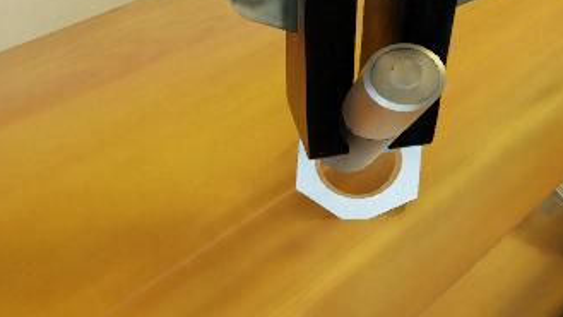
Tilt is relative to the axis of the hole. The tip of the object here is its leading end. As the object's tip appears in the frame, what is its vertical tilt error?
Tip tilted down

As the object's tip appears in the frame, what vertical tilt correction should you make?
Tip tilted up

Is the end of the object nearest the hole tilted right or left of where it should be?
left

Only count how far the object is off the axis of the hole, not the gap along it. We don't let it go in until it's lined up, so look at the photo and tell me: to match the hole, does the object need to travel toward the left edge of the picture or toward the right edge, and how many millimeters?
Toward the right edge, 2 mm

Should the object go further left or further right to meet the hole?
right

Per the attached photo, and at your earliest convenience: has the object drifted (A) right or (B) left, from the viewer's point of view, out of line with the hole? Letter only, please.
B

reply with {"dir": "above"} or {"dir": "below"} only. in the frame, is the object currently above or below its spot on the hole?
{"dir": "above"}
